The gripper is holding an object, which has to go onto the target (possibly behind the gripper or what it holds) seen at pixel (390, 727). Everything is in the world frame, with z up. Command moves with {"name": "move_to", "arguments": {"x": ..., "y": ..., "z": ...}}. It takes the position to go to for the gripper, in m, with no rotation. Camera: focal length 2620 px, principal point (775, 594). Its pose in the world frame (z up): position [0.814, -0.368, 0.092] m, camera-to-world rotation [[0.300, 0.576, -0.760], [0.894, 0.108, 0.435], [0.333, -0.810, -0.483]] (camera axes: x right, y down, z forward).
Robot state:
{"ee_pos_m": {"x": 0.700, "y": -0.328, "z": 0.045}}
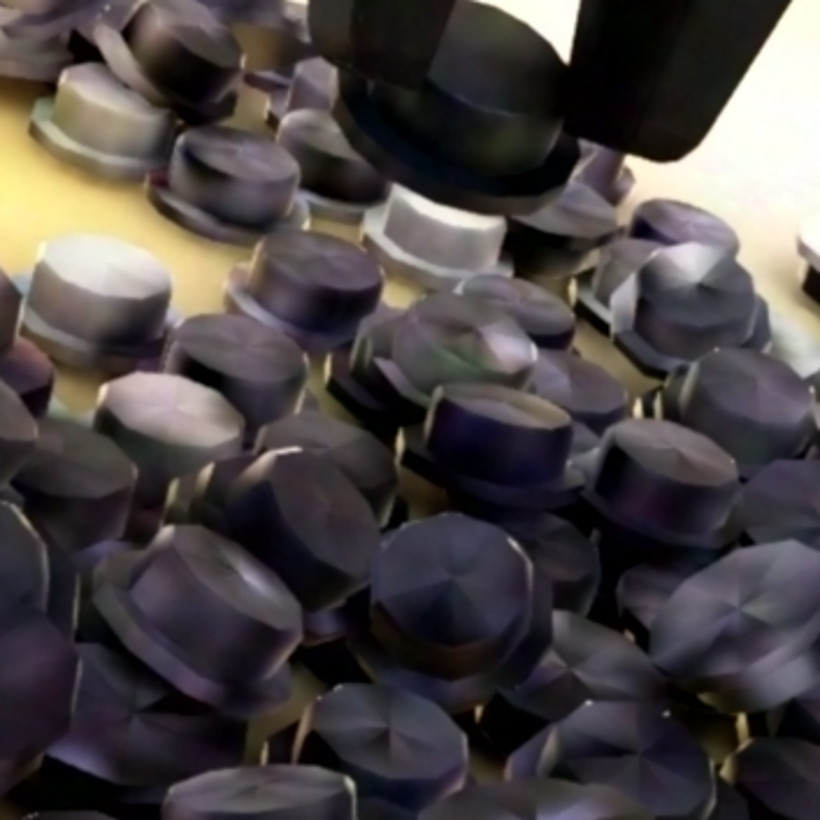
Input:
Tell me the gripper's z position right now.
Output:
0.045
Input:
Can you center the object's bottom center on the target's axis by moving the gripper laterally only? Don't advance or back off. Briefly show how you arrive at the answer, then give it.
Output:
Now at {"x": 0.700, "y": -0.328, "z": 0.045}
Move by {"x": 0.004, "y": 0.006, "z": 0.000}
x: 0.700 + 0.004 = 0.704
y: -0.328 + 0.006 = -0.322
z: 0.045 + 0.000 = 0.045
=> {"name": "move_to", "arguments": {"x": 0.704, "y": -0.322, "z": 0.045}}
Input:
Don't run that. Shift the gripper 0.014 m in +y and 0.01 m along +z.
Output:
{"name": "move_to", "arguments": {"x": 0.700, "y": -0.314, "z": 0.055}}
